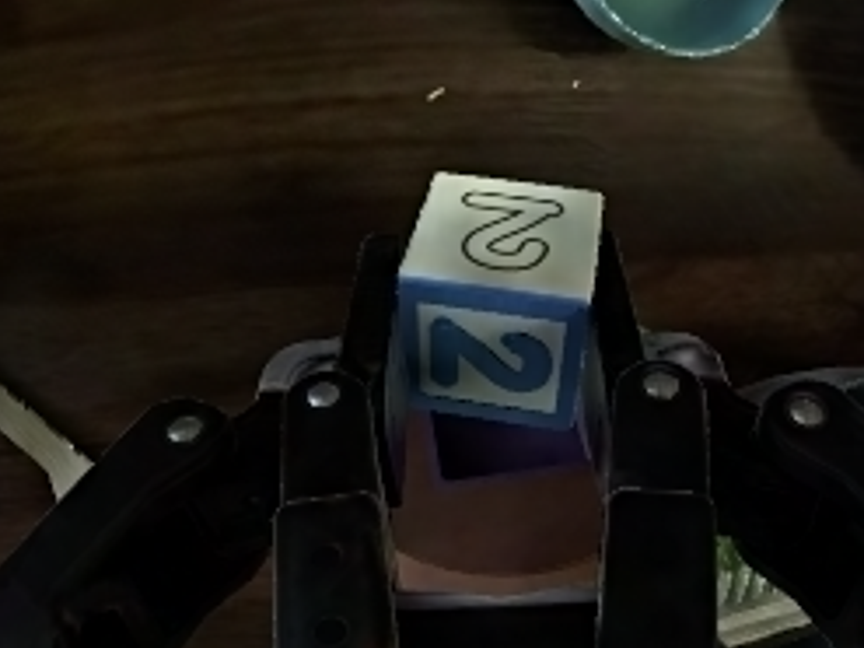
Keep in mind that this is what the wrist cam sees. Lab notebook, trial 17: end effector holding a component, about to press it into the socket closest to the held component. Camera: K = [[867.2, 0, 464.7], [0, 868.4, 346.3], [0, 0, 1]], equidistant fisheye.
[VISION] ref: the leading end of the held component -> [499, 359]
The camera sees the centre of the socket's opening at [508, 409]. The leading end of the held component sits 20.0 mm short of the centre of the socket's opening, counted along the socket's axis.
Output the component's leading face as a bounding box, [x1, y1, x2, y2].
[401, 294, 586, 434]
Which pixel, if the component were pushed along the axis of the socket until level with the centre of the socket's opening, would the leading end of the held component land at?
[502, 430]
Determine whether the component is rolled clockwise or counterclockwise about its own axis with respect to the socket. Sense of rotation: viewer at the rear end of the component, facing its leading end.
Clockwise
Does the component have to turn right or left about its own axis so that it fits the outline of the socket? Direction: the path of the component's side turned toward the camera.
Right
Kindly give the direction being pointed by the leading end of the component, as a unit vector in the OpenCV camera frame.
[-0.01, 0.71, 0.70]
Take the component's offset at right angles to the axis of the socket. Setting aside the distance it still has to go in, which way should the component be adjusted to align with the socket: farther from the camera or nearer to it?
Farther
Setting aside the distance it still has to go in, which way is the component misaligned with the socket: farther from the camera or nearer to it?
Nearer
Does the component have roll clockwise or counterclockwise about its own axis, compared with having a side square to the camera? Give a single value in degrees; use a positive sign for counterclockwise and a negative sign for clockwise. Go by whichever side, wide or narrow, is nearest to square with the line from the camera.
-6.3
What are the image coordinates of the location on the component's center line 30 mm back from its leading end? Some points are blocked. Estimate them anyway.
[506, 230]
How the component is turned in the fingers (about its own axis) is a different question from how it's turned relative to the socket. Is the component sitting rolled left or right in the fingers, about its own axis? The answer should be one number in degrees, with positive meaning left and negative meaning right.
+10.0
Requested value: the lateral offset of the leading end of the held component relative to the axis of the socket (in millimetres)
5.7 mm
